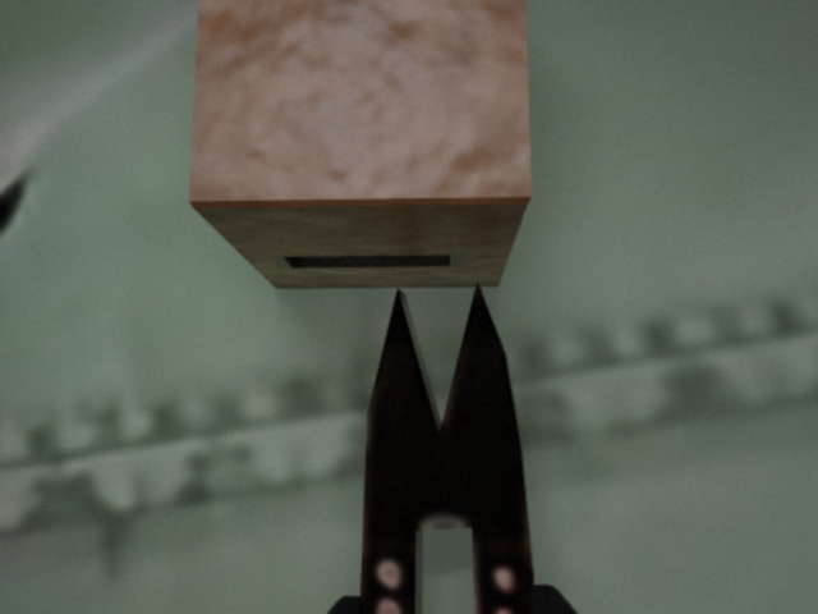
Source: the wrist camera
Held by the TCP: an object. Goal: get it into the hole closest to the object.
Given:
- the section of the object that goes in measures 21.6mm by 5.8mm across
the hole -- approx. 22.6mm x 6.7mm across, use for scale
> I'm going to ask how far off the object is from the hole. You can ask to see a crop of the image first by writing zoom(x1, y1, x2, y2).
zoom(210, 144, 680, 614)
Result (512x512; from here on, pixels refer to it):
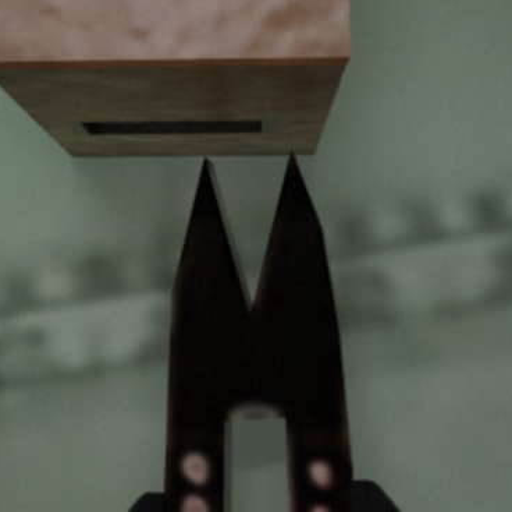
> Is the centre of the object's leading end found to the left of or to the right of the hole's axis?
Right
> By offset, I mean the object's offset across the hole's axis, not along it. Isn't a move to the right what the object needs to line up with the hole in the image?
No
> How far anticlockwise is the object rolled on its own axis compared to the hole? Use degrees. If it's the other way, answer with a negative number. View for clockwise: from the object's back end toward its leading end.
8
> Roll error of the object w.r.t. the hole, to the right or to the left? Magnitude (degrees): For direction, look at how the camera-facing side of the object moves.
8° left
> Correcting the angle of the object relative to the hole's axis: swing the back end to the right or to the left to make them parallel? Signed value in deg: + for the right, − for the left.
-1
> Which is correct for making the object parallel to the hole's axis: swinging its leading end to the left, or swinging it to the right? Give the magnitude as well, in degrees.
1° right
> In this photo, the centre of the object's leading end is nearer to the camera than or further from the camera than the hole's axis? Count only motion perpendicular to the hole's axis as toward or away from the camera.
Further
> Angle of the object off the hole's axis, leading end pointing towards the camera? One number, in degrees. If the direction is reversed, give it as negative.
1
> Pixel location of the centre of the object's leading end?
x=251, y=155
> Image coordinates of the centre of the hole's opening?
x=173, y=127
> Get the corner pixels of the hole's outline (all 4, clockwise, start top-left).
x=80, y=122, x=261, y=120, x=260, y=132, x=90, y=134
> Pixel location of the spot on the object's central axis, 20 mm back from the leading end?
x=254, y=311
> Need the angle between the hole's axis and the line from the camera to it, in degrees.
77
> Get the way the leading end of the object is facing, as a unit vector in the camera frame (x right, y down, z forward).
[-0.01, -0.99, 0.15]
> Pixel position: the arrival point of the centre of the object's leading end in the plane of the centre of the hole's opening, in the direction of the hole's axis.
x=251, y=131
